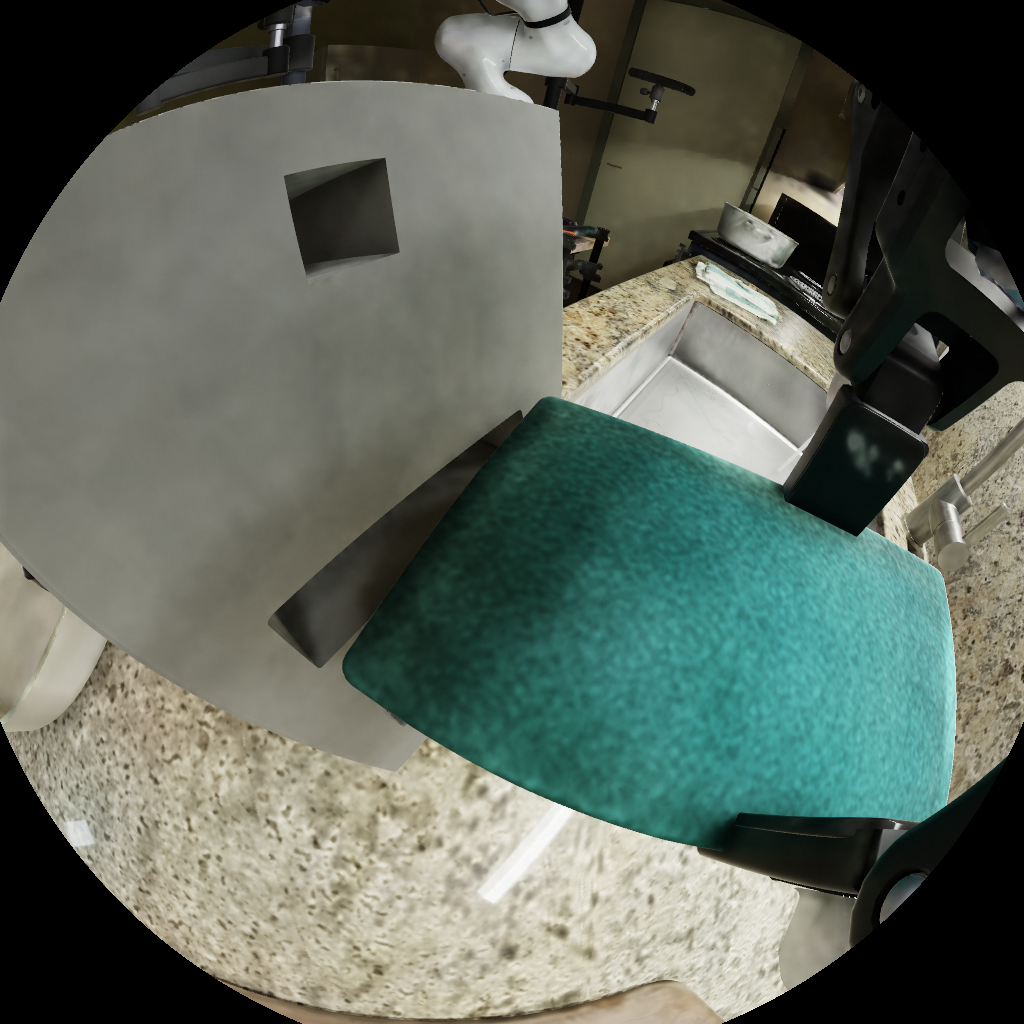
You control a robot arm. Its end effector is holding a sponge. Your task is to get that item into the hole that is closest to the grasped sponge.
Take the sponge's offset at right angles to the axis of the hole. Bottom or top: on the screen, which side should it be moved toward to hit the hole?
bottom

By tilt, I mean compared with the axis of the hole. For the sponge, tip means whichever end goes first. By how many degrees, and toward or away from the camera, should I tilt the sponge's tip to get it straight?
10 degrees, away from the camera.

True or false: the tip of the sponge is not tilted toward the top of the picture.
True

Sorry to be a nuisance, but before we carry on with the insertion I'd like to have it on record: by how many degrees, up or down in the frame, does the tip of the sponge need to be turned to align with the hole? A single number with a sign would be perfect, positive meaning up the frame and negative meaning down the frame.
+6°

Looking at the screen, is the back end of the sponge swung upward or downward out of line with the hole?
upward

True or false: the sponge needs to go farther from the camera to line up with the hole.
True

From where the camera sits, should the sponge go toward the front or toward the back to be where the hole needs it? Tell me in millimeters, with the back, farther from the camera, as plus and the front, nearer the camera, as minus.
+2.8 mm

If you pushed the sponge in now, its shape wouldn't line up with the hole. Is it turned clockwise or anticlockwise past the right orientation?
It's turned anticlockwise past it.

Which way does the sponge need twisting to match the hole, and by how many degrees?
Clockwise, 3°

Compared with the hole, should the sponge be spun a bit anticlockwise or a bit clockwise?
clockwise
